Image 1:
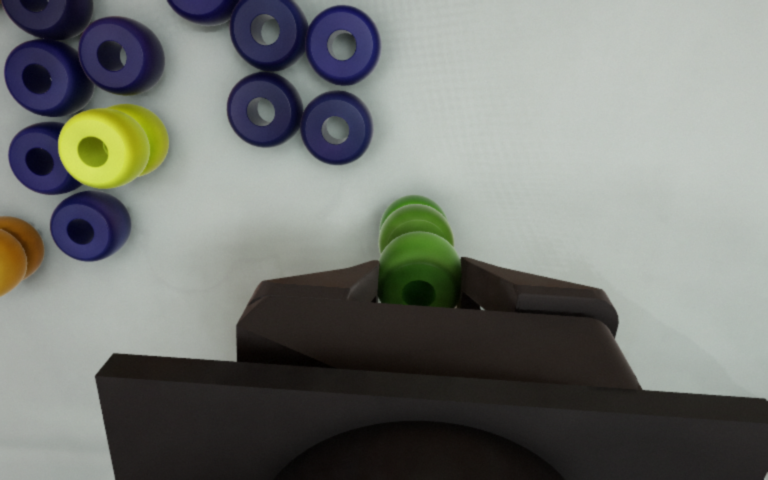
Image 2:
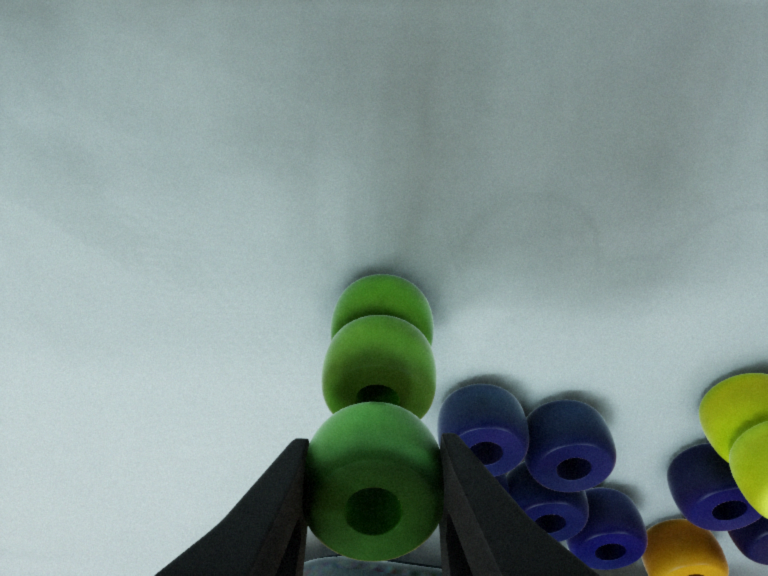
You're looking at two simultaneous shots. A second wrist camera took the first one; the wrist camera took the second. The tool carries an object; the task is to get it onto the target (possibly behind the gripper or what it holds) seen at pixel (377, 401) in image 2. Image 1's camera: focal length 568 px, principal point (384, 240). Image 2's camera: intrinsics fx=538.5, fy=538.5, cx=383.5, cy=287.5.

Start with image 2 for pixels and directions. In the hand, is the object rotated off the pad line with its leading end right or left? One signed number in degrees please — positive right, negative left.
-0.6
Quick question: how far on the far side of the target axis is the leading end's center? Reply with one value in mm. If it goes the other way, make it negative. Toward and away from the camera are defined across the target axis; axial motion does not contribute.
0
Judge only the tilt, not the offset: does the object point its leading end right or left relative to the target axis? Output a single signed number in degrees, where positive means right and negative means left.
-2.3
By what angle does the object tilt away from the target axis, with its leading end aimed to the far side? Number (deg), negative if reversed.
15.2
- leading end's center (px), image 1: (419, 261)
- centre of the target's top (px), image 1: (417, 249)
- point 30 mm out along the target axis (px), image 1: (421, 278)
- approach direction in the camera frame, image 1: [0.01, -0.28, 0.96]
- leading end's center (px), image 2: (373, 450)
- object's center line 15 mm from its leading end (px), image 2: (373, 498)
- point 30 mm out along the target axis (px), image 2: (370, 515)
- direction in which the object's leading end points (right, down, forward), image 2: [-0.02, -0.32, 0.95]
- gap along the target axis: 14 mm
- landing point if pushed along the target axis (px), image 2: (376, 402)
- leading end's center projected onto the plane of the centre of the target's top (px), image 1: (417, 249)
